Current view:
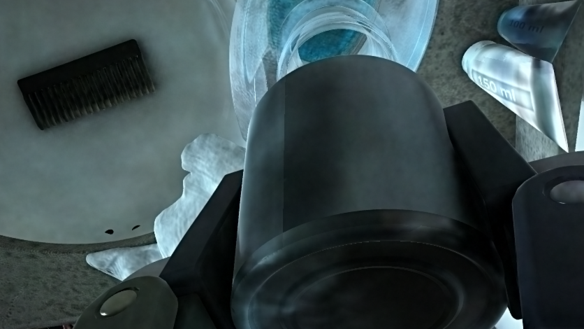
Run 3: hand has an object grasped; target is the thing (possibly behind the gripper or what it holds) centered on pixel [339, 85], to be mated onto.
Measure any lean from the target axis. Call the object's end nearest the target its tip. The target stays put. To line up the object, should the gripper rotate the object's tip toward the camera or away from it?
Rotate the tip 14° away from the camera.

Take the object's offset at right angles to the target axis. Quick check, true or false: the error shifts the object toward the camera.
False

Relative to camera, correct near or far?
Near

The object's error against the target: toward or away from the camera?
Away

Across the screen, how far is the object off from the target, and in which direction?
0.7 mm to the left
